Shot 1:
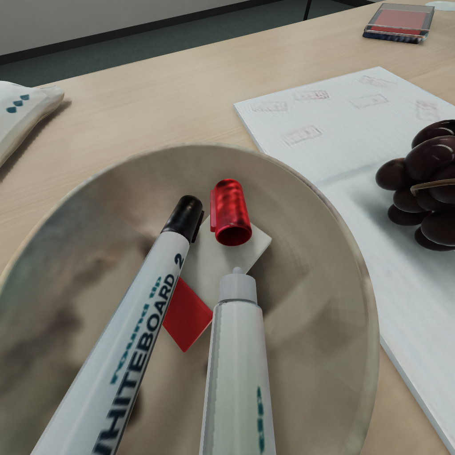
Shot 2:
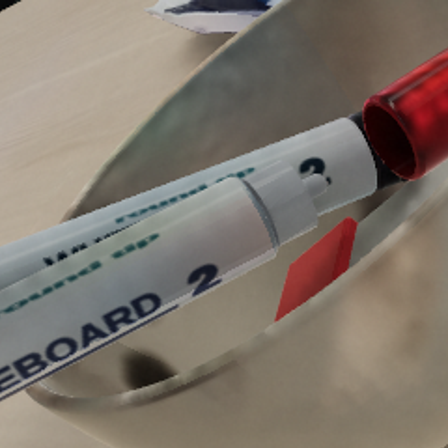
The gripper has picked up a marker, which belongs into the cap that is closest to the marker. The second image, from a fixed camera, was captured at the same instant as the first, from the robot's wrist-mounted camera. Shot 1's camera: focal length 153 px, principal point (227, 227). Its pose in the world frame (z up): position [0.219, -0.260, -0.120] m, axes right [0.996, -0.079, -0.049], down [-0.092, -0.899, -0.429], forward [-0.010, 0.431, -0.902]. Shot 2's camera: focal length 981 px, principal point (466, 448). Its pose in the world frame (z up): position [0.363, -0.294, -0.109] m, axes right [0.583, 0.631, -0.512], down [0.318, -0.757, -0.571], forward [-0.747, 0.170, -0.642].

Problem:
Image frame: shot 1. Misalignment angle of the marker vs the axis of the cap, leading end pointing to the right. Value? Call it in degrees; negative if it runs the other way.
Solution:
7
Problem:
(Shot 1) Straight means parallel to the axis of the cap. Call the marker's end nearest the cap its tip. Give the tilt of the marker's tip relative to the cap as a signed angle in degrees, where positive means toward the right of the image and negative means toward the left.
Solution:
+7°
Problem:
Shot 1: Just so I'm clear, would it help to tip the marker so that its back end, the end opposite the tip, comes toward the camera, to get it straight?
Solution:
No
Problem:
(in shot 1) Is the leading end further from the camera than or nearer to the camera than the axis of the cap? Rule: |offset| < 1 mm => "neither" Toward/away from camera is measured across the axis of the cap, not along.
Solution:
neither
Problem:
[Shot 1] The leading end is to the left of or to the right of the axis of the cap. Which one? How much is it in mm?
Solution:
0 mm
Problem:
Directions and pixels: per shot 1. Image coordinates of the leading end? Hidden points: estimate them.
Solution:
(237, 267)
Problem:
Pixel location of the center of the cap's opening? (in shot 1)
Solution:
(233, 237)
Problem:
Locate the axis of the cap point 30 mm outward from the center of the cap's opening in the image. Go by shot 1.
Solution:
(245, 325)
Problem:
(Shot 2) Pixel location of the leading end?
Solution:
(326, 179)
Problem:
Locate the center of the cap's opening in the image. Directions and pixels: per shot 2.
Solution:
(389, 141)
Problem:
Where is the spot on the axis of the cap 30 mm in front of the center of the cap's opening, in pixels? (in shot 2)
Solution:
(242, 240)
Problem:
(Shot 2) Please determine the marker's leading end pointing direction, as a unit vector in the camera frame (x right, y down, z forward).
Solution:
[0.81, -0.51, 0.27]
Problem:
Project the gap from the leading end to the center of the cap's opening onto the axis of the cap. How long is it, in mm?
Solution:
13 mm
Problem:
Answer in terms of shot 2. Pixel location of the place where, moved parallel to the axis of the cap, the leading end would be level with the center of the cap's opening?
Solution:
(388, 138)
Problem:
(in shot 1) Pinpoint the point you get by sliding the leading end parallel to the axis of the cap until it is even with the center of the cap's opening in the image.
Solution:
(233, 236)
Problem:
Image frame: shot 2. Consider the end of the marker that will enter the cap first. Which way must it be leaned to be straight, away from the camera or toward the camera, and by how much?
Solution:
Away from the camera, 5°
